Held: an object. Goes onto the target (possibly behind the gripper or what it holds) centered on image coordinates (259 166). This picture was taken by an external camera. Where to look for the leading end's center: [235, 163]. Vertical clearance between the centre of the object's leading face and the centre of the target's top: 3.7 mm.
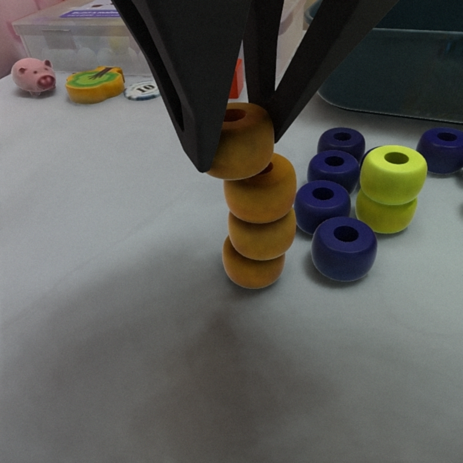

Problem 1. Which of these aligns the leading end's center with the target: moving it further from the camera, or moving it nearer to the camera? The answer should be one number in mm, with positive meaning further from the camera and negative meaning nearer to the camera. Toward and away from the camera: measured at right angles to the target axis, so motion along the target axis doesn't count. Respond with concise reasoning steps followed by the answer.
Leading end at [235, 163], target at [259, 166]
Gap along the axis ≈ 3.7 mm
Pushed straight on, it lands at [236, 172]
Its miss has a component of 4.0 px nearer to the camera
Scale that way ≈ 1.47 px/mm
Offset = 4.0 / 1.47 = 2.7 mm
So: +2.7
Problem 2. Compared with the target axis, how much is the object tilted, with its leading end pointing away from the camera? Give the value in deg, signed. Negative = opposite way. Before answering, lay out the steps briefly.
Leading end at [235, 163]
10 mm back along its center line: [232, 138]
If it were straight, that would be at [233, 138]
The difference has a component of 0.7 px further from the camera
At about 1.41 px/mm, that's 0.7 / 1.41 = 0.5 mm
Its top leans asin(0.5 / 10) = 3° that way, so its leading end points nearer to the camera
So: -3
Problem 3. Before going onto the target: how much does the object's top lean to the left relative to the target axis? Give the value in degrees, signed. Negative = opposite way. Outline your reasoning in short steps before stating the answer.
Leading end at [235, 163]
10 mm back along its center line: [232, 138]
If it were straight, that would be at [233, 138]
The difference has a component of 0.6 px to the left
At about 2.86 px/mm, that's 0.6 / 2.86 = 0.2 mm
Its top leans asin(0.2 / 10) = 1° that way, so its leading end points to the right
So: +1
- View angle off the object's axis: 61°
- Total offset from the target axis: 9.1 mm
